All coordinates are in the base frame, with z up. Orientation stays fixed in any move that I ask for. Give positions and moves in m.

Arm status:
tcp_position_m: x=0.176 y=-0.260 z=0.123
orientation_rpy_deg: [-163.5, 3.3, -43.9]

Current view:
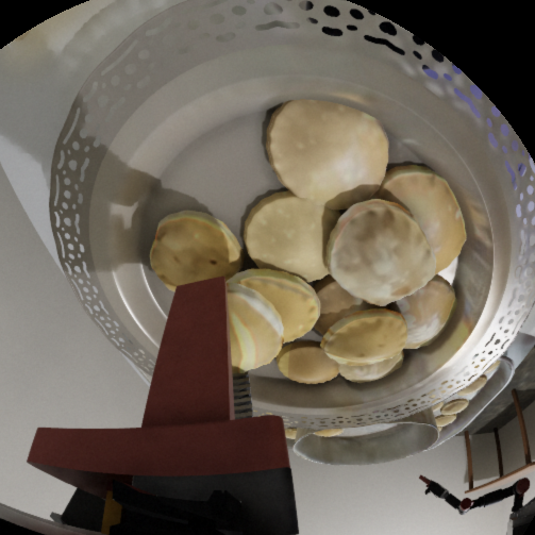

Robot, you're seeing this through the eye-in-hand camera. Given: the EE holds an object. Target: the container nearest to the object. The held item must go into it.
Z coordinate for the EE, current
0.123 m

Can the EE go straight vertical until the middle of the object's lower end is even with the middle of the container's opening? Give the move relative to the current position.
x=0.000 y=0.000 z=-0.020
